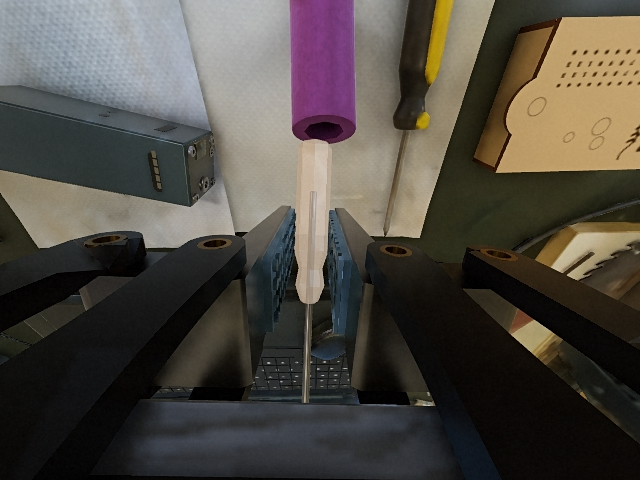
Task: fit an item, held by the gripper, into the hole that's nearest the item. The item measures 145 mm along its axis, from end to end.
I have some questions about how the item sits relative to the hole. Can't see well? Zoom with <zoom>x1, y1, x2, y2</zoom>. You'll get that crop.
<zoom>230, 90, 420, 280</zoom>
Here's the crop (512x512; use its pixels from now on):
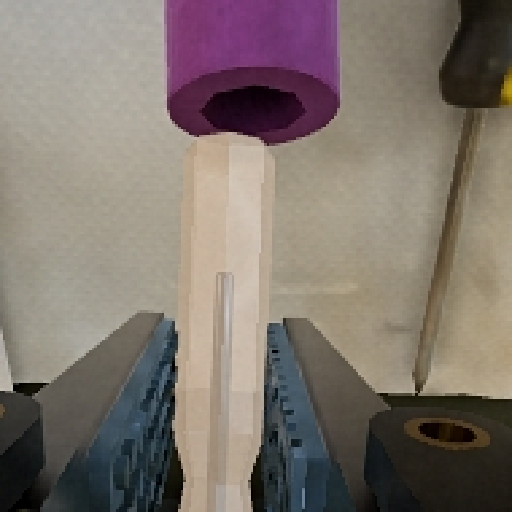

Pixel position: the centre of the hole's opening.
(253, 111)

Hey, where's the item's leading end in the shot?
(229, 148)

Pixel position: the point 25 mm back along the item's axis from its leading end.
(224, 290)

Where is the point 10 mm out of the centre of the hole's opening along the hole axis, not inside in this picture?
(254, 170)

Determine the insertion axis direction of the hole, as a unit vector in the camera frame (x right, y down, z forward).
[-0.02, -1.00, -0.01]

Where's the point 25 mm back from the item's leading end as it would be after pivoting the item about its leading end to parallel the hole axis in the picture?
(232, 291)

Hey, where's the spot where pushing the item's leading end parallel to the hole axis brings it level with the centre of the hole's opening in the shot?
(229, 118)

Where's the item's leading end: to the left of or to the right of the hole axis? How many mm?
Left, 4 mm

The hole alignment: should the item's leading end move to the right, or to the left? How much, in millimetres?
Right, 4 mm

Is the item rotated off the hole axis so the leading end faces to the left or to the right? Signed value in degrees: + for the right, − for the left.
3

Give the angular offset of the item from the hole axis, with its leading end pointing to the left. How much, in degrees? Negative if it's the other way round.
-3
